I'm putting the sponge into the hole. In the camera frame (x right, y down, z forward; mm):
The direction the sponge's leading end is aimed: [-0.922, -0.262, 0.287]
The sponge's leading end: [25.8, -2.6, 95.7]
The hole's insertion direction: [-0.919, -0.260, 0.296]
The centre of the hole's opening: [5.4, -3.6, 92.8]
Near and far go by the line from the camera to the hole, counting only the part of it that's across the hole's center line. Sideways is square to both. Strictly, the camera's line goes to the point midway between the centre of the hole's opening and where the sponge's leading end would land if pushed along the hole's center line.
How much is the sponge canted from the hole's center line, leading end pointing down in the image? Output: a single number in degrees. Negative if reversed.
-0.1
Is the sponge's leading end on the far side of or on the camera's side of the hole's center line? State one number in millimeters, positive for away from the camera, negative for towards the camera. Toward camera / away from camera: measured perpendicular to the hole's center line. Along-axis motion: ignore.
+9.0
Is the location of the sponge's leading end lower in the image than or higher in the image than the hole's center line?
Higher
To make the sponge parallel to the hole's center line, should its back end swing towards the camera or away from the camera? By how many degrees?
Towards, 0.5 degrees
